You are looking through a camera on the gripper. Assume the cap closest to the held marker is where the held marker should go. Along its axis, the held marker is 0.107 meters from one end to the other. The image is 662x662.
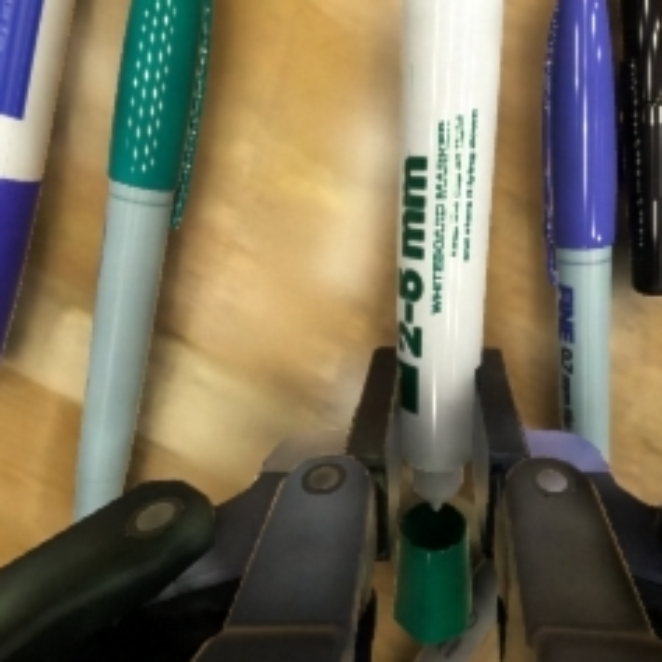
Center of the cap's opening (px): (433, 524)
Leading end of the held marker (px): (436, 509)
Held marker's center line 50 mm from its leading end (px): (443, 299)
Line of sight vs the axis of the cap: 47.7°
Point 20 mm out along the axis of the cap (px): (435, 446)
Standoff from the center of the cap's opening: 2.6 mm
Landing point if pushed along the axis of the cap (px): (435, 518)
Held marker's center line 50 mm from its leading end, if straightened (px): (441, 299)
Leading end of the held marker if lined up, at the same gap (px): (433, 515)
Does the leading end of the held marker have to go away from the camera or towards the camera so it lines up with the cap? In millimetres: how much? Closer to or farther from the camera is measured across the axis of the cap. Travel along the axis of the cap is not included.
Towards, 1.8 mm
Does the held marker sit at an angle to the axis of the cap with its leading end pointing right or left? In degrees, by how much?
Left, 0.4°
